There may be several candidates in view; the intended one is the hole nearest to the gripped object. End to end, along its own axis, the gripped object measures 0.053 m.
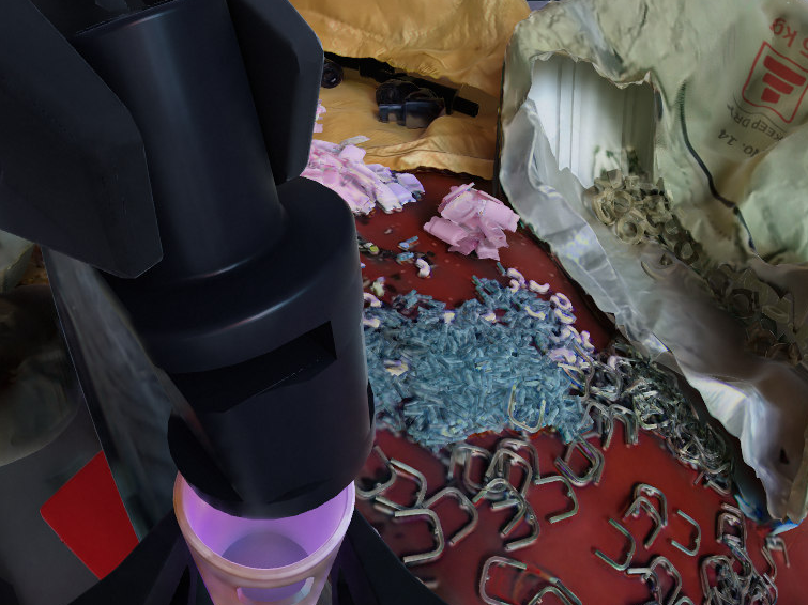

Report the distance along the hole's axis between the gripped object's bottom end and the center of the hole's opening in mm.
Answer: 19.1 mm
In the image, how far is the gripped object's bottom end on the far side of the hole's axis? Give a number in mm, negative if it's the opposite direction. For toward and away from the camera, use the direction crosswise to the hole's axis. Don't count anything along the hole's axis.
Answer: -0.6
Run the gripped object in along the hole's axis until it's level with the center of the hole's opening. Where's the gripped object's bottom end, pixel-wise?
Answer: [273, 492]
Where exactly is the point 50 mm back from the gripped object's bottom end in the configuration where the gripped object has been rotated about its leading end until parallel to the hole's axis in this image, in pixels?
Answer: [282, 30]
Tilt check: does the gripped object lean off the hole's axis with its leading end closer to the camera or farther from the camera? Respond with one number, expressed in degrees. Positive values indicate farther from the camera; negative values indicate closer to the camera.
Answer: -4
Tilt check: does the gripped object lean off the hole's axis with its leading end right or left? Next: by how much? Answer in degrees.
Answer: right, 12°
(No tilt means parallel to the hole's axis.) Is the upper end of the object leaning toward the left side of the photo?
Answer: Yes
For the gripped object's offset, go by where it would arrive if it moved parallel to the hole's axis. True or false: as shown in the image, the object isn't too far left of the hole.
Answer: True
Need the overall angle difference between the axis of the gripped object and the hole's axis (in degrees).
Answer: 13°
